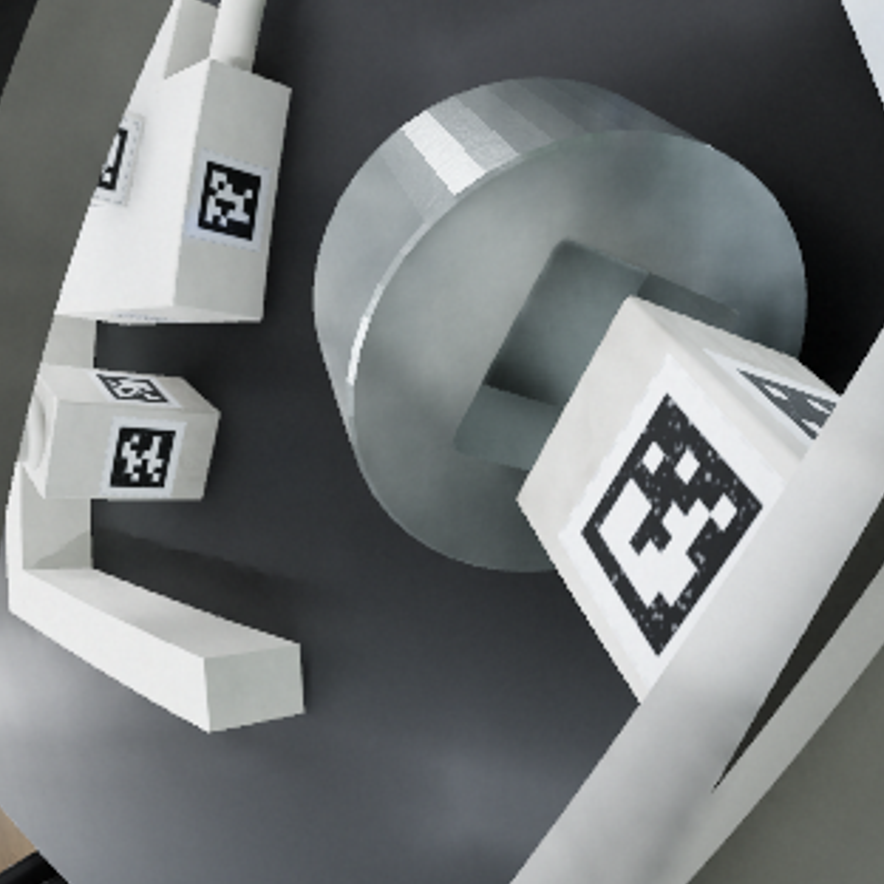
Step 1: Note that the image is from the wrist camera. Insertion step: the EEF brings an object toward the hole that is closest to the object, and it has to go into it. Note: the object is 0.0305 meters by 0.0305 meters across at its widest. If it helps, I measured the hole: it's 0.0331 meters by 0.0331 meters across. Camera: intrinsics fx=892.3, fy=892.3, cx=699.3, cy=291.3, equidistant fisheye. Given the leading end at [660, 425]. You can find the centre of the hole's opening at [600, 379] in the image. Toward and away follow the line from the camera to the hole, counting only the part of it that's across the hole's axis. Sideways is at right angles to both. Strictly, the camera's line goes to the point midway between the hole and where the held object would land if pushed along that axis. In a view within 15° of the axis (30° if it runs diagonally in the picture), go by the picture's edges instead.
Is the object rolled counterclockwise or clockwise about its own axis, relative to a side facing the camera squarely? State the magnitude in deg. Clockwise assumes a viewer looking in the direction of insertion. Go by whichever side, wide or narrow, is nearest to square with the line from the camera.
26 degrees counterclockwise

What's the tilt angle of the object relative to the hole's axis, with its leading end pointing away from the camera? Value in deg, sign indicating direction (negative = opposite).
0

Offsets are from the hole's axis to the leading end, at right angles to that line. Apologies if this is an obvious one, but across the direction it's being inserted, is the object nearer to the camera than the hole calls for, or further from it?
further

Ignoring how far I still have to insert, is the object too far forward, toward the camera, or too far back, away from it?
It's too far back.

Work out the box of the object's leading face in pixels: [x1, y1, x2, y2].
[512, 291, 795, 531]

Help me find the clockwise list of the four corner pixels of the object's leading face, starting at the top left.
[625, 291], [795, 357], [688, 531], [512, 498]

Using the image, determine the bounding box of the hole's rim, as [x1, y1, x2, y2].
[446, 233, 743, 494]

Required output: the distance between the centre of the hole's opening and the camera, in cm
12.4 cm

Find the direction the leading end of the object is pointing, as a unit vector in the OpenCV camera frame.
[-0.49, -0.42, 0.76]

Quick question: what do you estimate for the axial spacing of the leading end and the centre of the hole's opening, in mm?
12

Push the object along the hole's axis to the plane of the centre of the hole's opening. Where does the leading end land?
[619, 378]

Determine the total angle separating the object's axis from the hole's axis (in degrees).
0
